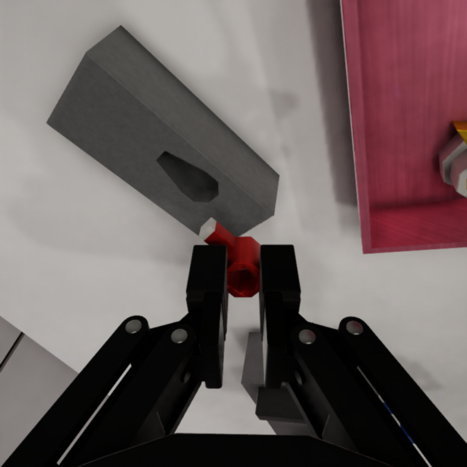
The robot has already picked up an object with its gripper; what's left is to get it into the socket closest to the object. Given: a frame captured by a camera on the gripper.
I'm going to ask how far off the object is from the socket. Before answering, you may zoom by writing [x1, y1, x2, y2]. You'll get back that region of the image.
[150, 70, 380, 300]
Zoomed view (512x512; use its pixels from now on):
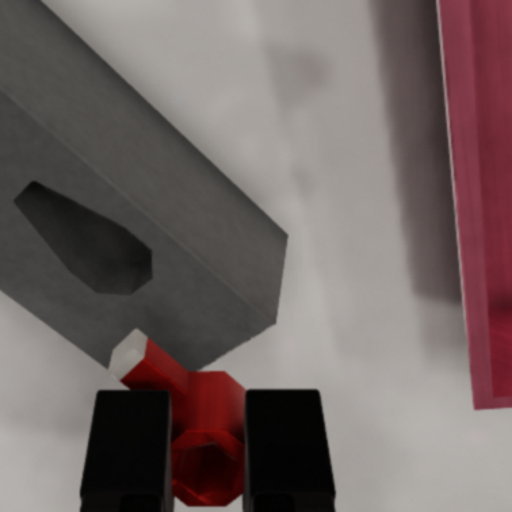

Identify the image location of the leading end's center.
[182, 387]

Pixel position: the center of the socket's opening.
[84, 240]

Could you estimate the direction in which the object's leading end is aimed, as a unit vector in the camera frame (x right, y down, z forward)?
[0.03, -0.49, 0.87]

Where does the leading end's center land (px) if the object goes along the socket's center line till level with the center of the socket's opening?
[204, 296]

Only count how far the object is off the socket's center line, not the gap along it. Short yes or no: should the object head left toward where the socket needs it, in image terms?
Yes

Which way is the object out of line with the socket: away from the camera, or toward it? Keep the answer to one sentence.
It is out of line away from the camera.

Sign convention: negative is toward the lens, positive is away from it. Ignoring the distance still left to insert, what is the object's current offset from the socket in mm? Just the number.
3

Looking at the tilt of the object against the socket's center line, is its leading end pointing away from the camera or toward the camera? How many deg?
18 degrees away

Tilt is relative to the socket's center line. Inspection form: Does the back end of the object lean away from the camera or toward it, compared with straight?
The back end leans 18° toward the camera.
